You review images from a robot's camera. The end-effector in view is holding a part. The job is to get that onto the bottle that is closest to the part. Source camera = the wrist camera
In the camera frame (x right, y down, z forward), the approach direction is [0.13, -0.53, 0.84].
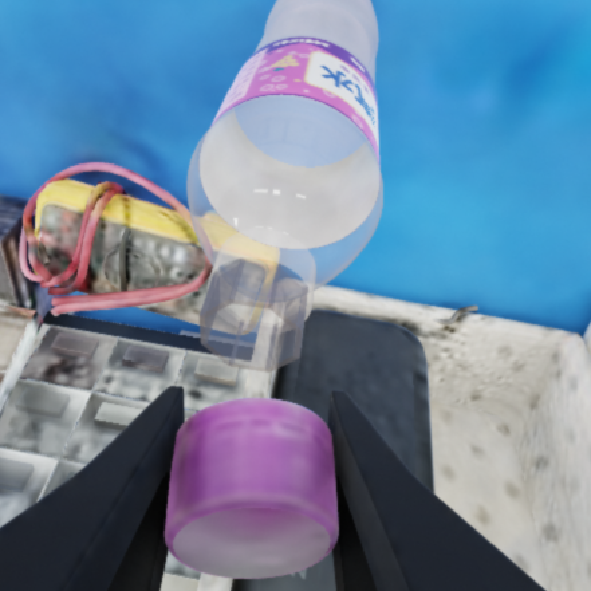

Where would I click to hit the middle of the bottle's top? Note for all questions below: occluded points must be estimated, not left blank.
[249, 337]
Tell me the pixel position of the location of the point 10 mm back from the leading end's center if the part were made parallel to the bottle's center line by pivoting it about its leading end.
[243, 499]
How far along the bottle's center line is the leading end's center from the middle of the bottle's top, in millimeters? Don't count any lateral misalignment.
22 mm
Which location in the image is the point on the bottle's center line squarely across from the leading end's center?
[227, 430]
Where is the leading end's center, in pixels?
[254, 443]
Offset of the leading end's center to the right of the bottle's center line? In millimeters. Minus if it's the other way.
5
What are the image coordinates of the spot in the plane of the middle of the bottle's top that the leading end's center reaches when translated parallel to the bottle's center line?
[271, 348]
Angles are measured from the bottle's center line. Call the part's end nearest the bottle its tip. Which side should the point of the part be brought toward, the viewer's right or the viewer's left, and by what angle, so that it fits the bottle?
The viewer's right, 10°
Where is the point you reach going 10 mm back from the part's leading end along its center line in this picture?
[253, 499]
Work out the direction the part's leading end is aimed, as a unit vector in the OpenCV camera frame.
[-0.03, -0.54, 0.84]
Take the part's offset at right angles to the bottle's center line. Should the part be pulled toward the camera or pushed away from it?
pulled
